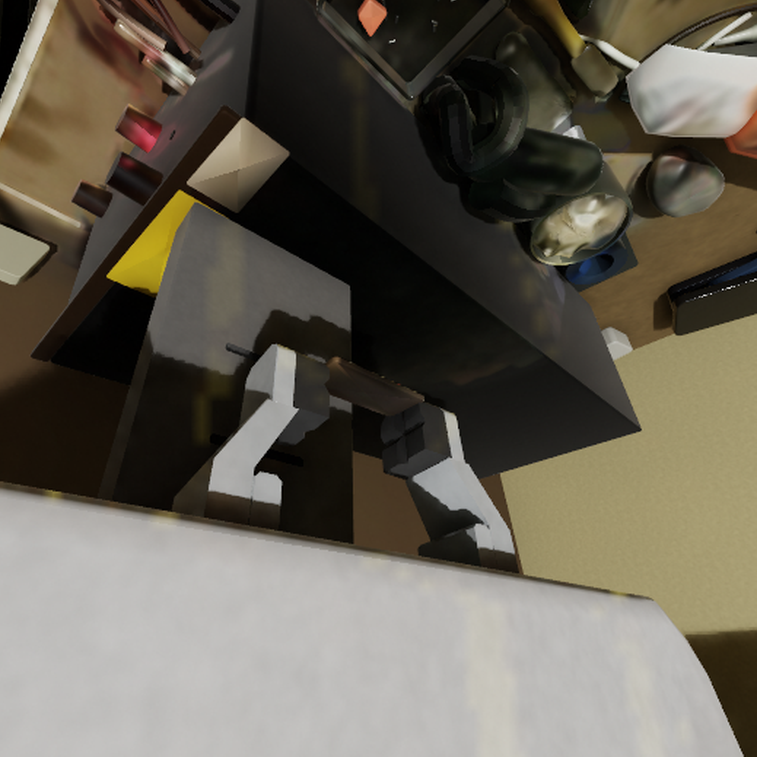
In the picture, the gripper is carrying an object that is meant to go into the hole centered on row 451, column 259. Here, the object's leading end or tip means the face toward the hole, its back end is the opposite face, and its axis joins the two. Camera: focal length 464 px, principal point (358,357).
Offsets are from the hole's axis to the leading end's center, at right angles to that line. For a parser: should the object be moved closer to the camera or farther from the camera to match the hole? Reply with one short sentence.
It should be moved closer to the camera.
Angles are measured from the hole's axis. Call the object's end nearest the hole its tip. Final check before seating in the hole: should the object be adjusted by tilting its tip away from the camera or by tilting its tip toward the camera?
It should be adjusted by tilting its tip 5° toward the camera.
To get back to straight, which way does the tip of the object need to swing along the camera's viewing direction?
Toward the camera
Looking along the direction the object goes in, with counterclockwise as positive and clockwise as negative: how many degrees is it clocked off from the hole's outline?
-2°
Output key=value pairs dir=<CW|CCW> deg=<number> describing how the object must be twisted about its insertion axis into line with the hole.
dir=CCW deg=2
